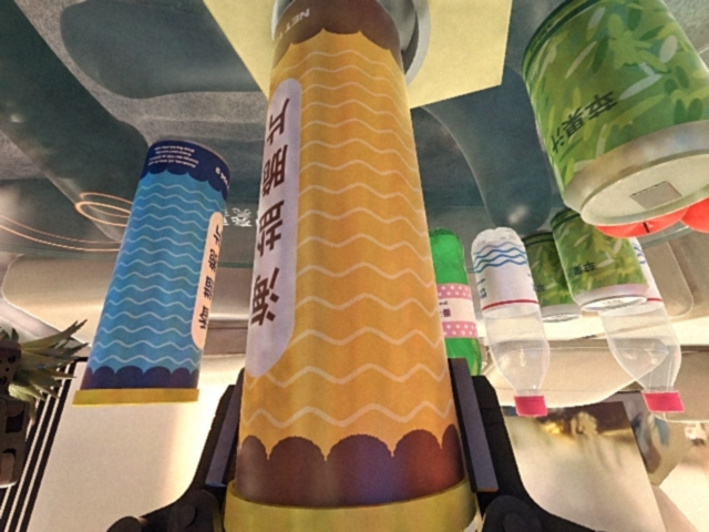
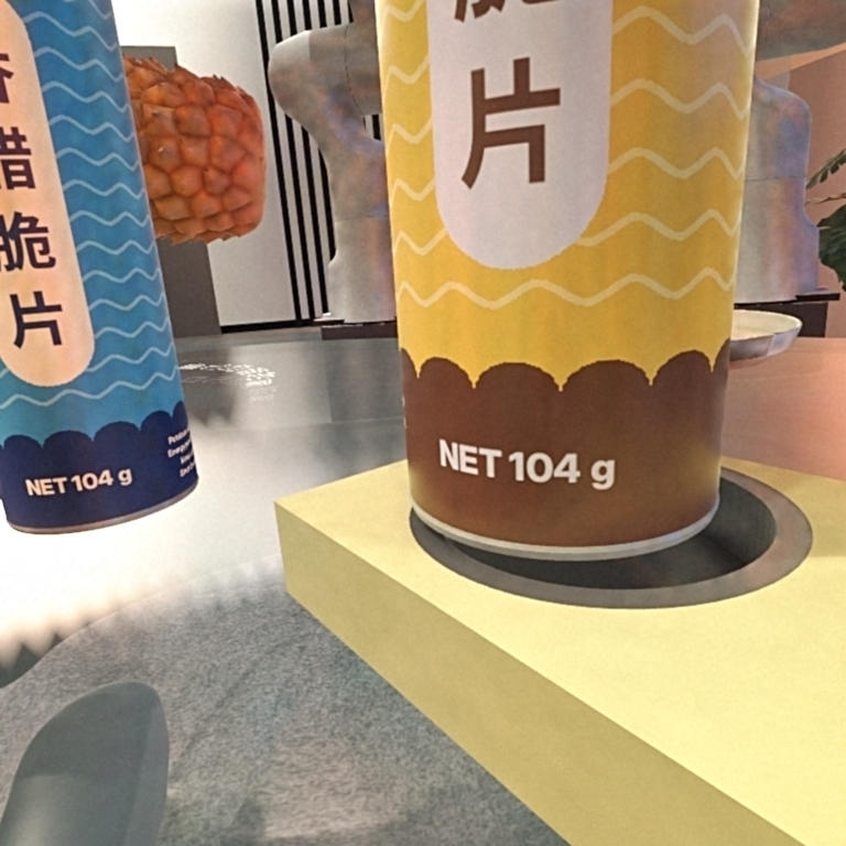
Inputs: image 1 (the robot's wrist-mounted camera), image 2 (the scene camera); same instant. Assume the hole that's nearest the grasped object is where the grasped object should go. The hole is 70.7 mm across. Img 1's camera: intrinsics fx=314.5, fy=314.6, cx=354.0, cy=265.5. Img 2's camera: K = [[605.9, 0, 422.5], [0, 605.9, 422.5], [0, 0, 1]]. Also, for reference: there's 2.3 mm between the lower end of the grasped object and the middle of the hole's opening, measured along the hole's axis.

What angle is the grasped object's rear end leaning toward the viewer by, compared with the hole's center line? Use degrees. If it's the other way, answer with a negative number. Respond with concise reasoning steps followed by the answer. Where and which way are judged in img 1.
If it were straight, the grasped object would be seen about 34° from end-on
It's seen about 34° from end-on
Its rear end leans 34 - 34 = 0°
Answer: 0

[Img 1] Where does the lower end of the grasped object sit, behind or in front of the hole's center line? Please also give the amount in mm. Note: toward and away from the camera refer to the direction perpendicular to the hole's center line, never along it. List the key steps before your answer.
Img 1: leading end at (337, 58), hole at (351, 46)
Img 2: leading end at (555, 488), hole at (593, 505)
Let g be the gap along the axis, d the offset away from img 1's camera, and s the offset to the right in img 1
s ≈ -7.7 mm
In img 1 it looks 5.2 mm out along the axis: 0.54 g + 0.84 d + 0.03 s = 5.2
In img 2 it looks 3.5 mm out along the axis: 0.92 g - 0.22 d - 0.33 s = 3.5
Solving: g = 2.2 mm, d = 5.0 mm
Answer: 5.0 mm behind

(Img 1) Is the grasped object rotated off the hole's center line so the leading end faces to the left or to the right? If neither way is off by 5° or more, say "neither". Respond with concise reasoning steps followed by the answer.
Leading end at (337, 58)
50 mm back along its center line: (339, 127)
If it were straight, that would be at (337, 128)
The difference has a component of 2.0 px to the right
At about 2.08 px/mm, that's 2.0 / 2.08 = 1.0 mm
Its rear end leans asin(1.0 / 50) = 1° that way, so its leading end points to the left
Answer: neither

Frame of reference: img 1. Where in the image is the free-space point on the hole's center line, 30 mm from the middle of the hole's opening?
(352, 86)

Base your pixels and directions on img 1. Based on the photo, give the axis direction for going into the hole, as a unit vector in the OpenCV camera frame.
[-0.02, -0.93, 0.38]

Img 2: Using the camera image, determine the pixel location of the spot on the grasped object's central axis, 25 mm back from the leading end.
(555, 382)

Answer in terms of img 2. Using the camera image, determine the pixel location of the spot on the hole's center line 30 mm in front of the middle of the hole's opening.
(594, 372)

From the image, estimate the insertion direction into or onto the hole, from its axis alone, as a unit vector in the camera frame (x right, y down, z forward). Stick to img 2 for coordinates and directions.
[0.07, 0.96, 0.26]

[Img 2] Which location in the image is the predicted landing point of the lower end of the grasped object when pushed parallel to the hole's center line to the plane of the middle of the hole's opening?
(555, 497)

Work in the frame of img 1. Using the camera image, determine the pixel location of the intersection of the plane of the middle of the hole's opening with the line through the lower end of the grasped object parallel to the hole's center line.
(337, 55)
